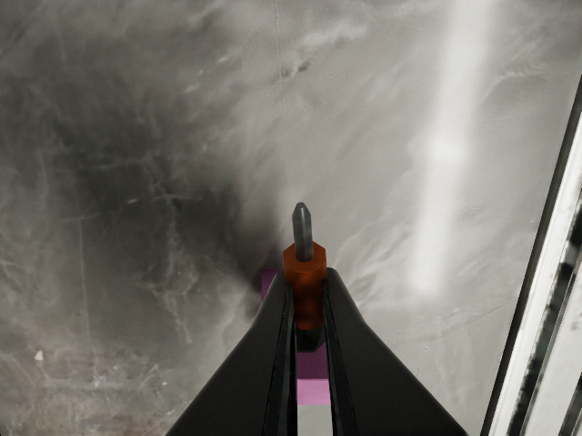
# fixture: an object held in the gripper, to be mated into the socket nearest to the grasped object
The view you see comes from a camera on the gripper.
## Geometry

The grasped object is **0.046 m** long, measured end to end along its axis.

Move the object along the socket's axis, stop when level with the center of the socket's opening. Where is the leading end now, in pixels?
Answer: [304, 337]
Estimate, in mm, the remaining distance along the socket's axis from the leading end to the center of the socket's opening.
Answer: 20.2 mm
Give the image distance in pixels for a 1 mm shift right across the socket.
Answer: 2.9
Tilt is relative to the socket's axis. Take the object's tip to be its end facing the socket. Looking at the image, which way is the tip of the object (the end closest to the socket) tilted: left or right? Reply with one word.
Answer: right
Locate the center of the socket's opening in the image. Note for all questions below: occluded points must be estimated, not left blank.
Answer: [303, 330]
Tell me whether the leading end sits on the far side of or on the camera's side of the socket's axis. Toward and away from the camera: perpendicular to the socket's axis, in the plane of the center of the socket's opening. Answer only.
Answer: Camera's side
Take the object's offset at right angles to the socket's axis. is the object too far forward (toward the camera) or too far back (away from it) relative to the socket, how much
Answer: too far forward, 2.4 mm
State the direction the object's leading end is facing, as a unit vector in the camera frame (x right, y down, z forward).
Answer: [0.07, 0.72, 0.69]
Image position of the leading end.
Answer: [308, 313]
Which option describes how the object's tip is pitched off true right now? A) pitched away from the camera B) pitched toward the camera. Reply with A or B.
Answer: B
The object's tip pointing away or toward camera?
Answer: toward
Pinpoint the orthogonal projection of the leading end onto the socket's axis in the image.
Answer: [308, 306]
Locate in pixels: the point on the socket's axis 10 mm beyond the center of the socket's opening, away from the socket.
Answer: [305, 319]
